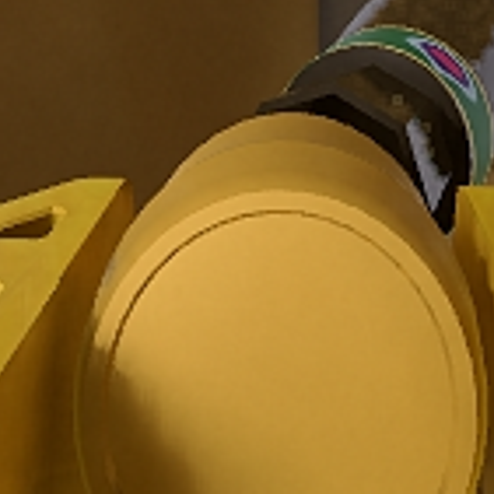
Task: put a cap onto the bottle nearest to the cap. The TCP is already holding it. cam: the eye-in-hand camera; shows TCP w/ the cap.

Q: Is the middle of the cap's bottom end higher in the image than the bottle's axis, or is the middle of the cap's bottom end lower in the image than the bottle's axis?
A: Lower
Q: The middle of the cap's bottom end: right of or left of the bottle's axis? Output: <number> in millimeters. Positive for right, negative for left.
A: -0.3
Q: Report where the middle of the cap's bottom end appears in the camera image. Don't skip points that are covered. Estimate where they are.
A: (290, 269)
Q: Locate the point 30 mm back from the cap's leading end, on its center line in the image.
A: (280, 382)
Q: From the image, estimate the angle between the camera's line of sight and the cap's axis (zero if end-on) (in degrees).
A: 15°
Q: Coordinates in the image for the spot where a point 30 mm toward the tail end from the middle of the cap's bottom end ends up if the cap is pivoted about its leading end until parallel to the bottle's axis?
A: (189, 379)
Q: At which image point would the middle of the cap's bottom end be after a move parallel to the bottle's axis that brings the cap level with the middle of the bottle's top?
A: (321, 235)
